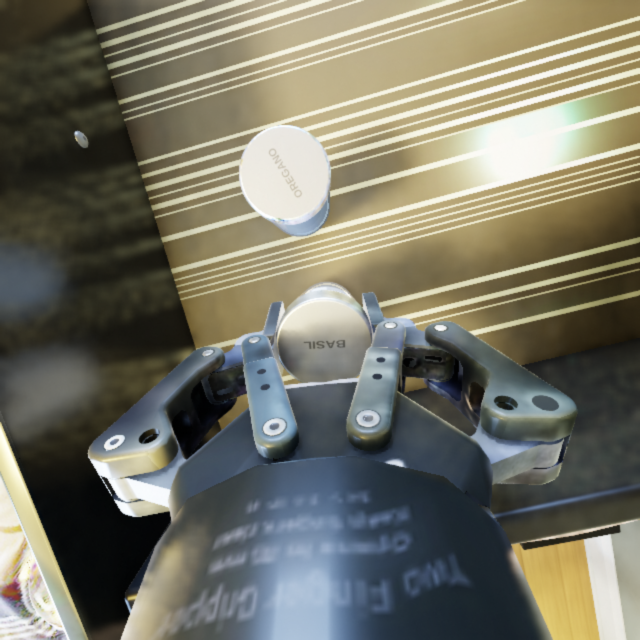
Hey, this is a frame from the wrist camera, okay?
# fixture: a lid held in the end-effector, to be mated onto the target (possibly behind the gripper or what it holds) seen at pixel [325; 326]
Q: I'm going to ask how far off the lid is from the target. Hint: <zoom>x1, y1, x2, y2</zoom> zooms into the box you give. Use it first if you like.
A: <zoom>230, 280, 390, 440</zoom>
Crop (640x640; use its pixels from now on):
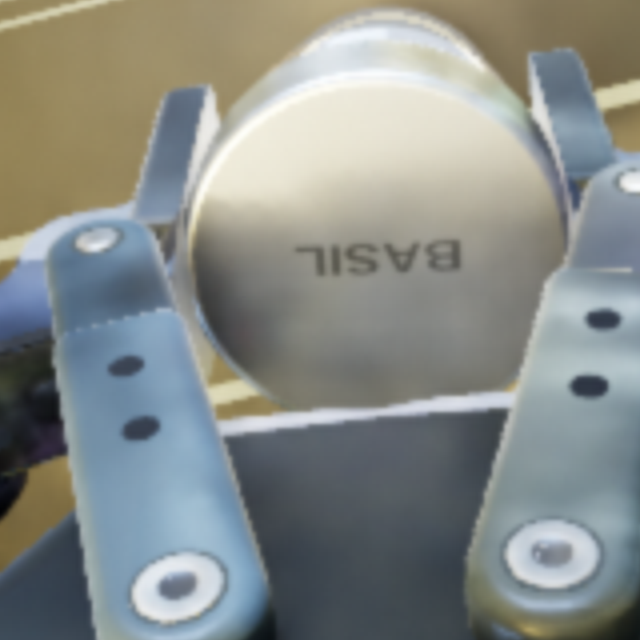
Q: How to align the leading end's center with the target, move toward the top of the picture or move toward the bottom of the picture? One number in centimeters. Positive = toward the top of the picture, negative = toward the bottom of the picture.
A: 0.00
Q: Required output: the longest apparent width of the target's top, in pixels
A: 308
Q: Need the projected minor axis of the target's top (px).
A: 299
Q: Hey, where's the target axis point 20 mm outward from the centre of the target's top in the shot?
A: (378, 212)
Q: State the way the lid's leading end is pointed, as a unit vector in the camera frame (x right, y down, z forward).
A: [0.03, -0.35, 0.94]
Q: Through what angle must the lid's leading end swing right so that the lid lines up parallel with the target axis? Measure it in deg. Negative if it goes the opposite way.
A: 0.2
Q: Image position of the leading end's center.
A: (379, 215)
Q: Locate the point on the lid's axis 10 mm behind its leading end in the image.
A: (378, 249)
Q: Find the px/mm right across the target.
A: 7.3
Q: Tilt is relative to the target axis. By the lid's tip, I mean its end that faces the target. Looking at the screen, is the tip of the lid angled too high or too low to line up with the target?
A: Too high
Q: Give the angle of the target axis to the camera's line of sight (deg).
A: 9.4
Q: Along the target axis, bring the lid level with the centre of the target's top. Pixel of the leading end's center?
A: (382, 185)
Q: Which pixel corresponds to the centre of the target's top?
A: (381, 185)
